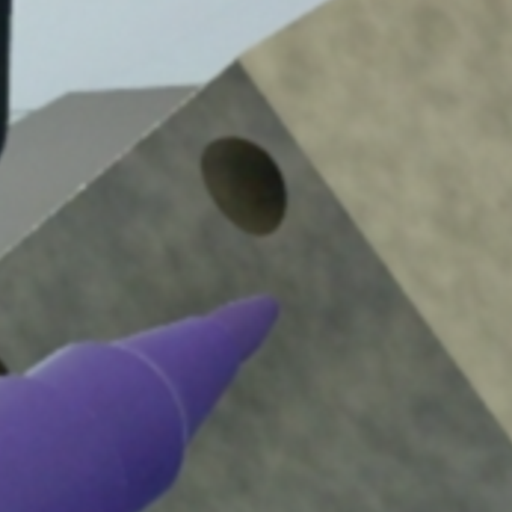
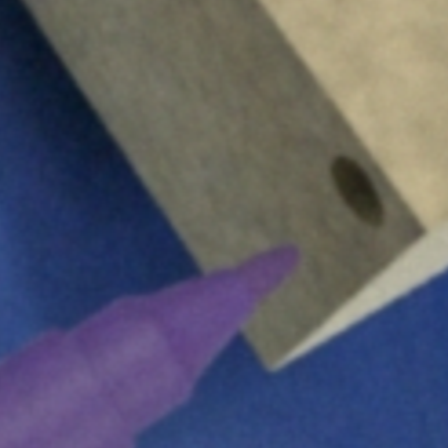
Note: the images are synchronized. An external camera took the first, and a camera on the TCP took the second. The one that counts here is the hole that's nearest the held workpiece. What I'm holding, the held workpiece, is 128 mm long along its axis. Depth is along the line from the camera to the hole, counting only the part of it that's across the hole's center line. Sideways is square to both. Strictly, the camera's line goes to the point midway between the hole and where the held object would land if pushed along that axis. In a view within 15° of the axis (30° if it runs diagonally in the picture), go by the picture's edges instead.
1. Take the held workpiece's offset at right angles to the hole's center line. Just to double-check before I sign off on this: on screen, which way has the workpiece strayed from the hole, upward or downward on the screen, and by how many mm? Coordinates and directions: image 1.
Downward, 9 mm

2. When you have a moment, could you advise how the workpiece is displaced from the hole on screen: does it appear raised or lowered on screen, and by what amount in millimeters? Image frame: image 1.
Lowered, 9 mm

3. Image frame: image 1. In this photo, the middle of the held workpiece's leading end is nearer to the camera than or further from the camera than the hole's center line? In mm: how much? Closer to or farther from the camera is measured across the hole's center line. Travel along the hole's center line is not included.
Nearer, 1 mm

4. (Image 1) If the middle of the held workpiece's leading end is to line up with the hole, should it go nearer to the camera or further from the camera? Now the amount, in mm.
Further, 1 mm

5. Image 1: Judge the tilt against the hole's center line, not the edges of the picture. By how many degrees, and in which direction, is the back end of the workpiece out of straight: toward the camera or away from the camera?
3°, toward the camera

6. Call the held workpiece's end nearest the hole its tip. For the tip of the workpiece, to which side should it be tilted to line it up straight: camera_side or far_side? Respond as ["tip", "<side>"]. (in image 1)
["tip", "camera_side"]
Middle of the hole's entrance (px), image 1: [244, 185]
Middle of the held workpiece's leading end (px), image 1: [274, 303]
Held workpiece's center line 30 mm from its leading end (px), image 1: [23, 485]
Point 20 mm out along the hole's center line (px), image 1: [75, 296]
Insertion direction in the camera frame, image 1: [0.70, -0.42, 0.58]
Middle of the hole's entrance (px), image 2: [357, 191]
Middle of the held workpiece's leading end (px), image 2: [298, 248]
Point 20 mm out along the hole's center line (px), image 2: [195, 284]
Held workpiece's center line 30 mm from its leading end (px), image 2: [72, 399]
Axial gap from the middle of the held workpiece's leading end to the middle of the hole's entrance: 5 mm
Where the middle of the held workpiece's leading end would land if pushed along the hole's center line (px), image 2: [340, 224]
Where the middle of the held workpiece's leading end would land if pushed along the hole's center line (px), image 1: [317, 272]
